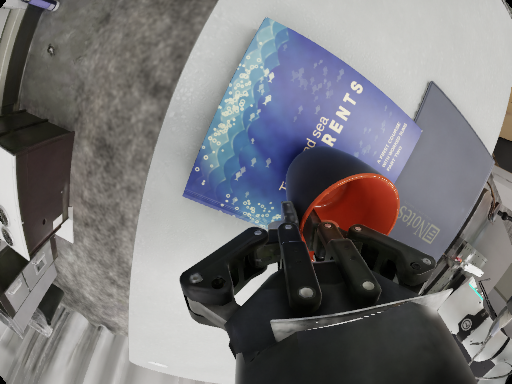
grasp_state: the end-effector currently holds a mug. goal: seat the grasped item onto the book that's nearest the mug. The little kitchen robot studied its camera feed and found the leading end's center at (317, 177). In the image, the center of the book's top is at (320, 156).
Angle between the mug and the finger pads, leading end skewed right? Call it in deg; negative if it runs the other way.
-5.4
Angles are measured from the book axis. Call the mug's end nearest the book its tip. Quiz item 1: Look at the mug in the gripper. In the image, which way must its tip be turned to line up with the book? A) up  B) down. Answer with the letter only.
B
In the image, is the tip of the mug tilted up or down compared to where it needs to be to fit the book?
up
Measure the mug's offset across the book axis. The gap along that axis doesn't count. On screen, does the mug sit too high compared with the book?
No
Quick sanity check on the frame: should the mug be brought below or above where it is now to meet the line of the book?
Above
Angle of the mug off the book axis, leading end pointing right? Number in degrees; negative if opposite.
-0.9
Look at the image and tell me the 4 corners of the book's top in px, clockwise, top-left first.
(265, 16), (423, 130), (344, 255), (181, 196)
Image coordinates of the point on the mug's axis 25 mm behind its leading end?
(326, 188)
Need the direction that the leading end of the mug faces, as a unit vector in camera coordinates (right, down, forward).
[-0.09, -0.50, 0.86]
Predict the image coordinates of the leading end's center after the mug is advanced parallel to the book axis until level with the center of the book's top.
(314, 174)
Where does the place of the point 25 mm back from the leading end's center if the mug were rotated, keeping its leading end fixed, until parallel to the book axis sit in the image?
(326, 186)
